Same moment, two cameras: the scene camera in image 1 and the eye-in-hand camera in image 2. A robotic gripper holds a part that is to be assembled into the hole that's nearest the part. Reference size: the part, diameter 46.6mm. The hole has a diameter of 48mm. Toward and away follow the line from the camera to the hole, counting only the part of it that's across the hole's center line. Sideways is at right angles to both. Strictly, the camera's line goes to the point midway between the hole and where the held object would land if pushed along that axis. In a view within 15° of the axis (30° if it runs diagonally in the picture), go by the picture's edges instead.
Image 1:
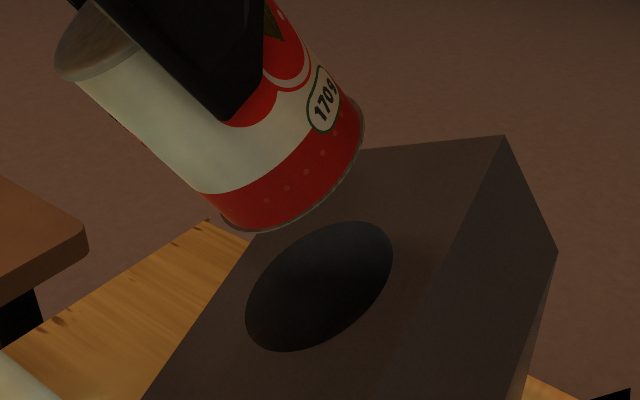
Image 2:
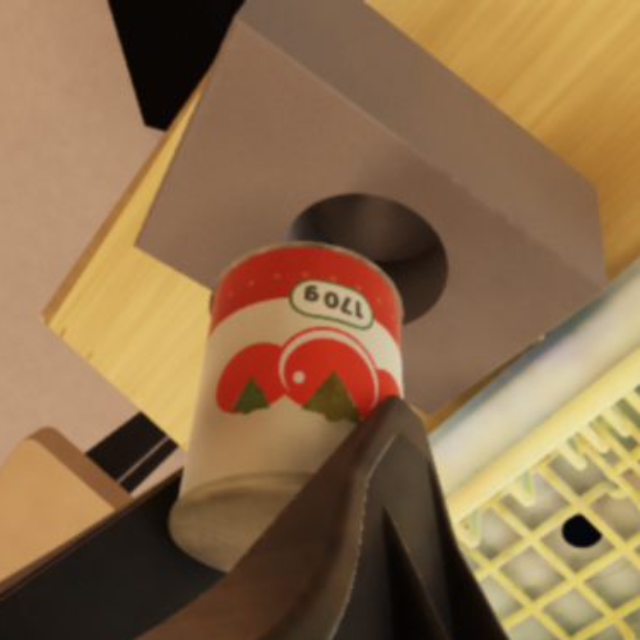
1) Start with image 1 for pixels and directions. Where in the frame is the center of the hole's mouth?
(316, 281)
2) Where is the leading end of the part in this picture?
(288, 159)
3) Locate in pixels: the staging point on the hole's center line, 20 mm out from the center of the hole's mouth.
(279, 233)
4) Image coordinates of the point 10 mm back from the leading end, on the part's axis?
(265, 135)
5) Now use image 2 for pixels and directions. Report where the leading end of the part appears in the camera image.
(306, 317)
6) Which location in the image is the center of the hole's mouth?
(363, 268)
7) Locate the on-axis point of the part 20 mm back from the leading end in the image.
(302, 383)
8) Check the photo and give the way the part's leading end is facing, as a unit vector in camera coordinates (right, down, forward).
[0.03, -0.82, 0.57]
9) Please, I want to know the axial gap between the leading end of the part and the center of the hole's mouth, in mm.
34
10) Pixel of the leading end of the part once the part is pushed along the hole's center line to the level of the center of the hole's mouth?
(333, 233)
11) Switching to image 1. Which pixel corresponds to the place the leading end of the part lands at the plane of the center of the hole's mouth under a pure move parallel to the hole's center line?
(348, 247)
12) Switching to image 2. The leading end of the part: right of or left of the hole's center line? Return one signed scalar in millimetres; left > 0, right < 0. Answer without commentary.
11
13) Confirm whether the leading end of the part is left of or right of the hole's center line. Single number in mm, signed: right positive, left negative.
-11
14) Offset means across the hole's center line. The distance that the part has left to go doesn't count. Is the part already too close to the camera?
Yes
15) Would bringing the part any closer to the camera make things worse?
Yes
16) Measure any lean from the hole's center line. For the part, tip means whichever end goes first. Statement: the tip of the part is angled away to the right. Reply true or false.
false
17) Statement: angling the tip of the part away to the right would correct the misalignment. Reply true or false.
true
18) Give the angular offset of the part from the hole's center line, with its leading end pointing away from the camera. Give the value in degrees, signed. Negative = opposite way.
-2
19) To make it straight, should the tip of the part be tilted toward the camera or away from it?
The tip should be tilted 2° away from the camera.
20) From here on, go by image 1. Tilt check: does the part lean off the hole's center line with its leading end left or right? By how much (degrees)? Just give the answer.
7 degrees right
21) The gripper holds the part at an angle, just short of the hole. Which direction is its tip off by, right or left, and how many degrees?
Right, 7 degrees
